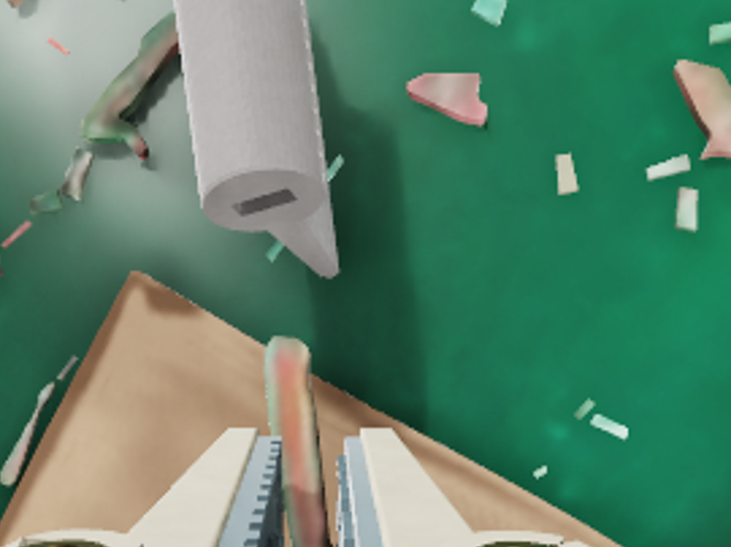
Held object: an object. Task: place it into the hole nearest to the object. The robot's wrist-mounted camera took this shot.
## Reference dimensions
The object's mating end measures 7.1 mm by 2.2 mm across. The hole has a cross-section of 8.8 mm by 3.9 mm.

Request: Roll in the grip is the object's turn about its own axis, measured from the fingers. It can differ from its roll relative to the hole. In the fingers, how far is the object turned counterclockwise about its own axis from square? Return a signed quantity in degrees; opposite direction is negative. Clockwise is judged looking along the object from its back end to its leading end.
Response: 10
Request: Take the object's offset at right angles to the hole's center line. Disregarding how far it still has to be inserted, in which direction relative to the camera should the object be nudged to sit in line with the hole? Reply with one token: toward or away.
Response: toward
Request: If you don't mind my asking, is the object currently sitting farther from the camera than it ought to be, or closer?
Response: farther
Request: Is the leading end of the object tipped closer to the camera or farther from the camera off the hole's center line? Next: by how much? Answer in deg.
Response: Farther, 15°
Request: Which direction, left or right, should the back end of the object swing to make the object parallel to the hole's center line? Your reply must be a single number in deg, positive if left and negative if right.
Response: 0
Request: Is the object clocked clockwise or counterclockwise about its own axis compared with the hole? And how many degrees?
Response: Clockwise, 9°
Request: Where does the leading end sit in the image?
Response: (282, 337)
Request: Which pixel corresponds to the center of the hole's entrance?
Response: (264, 202)
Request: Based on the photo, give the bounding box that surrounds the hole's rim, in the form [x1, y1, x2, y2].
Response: [230, 188, 297, 216]
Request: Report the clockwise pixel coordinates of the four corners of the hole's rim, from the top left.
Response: (230, 205), (288, 188), (297, 200), (241, 216)
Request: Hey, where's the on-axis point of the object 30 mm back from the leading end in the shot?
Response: (307, 529)
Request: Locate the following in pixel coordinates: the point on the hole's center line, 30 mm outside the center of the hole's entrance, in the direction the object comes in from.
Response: (291, 415)
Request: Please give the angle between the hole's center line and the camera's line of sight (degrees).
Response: 64°
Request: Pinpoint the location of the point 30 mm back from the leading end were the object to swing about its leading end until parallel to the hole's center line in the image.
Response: (308, 539)
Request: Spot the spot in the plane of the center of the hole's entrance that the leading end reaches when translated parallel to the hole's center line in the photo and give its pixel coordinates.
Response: (267, 215)
